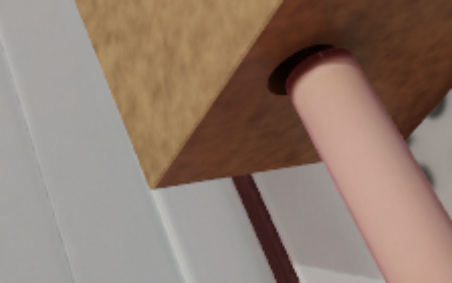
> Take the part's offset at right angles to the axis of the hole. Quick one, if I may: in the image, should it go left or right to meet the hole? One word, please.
left
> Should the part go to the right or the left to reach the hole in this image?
The left
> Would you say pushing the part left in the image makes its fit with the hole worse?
No
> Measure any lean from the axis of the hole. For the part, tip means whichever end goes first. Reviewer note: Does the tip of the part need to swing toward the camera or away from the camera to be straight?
The tip needs to swing 4° toward the camera.
